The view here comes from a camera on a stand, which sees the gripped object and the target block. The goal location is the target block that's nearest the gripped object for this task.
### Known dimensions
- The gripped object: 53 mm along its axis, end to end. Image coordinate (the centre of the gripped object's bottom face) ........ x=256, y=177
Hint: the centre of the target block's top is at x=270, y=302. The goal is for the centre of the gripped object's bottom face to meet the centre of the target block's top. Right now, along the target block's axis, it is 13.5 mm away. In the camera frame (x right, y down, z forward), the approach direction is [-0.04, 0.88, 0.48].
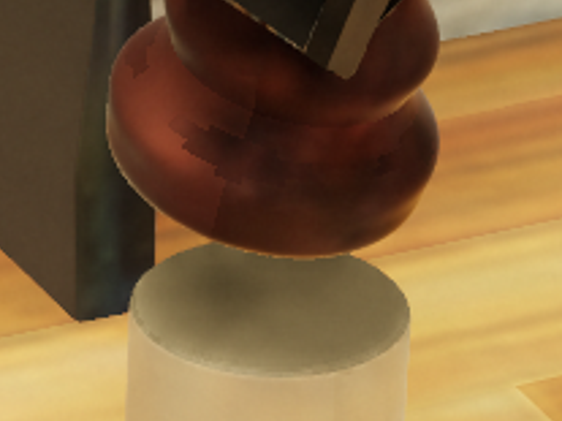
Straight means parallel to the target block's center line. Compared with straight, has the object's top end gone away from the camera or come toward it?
Toward
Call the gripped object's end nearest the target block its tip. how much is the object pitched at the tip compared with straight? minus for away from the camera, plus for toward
-7°
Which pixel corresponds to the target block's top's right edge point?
x=413, y=308
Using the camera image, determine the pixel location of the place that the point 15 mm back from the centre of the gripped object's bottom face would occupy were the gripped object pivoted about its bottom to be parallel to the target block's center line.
x=263, y=43
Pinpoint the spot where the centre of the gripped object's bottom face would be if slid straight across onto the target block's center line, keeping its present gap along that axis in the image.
x=276, y=184
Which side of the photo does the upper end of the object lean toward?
The right.
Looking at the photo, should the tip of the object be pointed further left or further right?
It should be pointed further right.
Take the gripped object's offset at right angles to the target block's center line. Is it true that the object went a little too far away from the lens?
Yes
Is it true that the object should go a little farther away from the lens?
No
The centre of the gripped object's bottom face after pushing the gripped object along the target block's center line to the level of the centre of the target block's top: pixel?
x=251, y=295
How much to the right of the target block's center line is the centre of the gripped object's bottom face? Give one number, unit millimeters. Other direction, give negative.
-2
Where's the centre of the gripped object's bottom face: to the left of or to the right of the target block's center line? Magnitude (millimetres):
left, 2 mm
